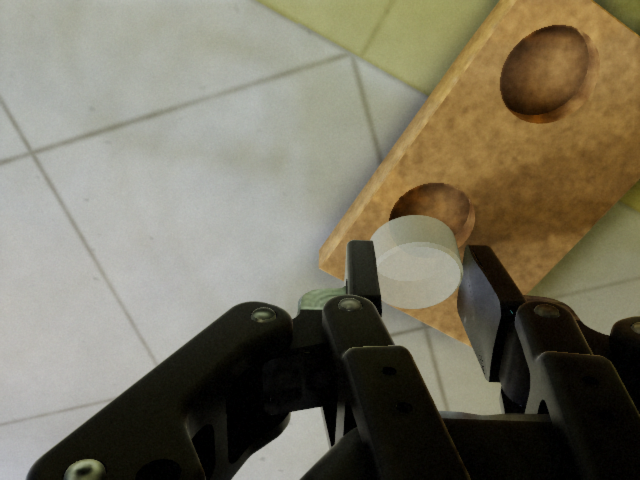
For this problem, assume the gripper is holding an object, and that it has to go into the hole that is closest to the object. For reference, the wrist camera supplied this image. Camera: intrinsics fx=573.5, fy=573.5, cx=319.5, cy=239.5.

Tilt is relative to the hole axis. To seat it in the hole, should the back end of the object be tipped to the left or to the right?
right

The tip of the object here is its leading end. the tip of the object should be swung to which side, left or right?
left

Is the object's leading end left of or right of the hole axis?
left

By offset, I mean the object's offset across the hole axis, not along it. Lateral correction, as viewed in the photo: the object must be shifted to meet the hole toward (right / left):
Right

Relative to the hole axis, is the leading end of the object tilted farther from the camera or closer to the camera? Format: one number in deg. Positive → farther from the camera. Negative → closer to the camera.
-10

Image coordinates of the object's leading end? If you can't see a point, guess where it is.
(411, 249)

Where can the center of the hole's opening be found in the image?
(431, 221)

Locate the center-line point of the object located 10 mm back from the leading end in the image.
(415, 272)

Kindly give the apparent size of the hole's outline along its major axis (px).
87 px

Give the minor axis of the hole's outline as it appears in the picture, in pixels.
74 px

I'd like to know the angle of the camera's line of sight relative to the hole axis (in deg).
30°

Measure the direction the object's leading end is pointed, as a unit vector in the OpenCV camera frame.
[0.01, -0.65, 0.76]

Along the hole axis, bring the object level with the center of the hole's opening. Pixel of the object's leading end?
(406, 228)
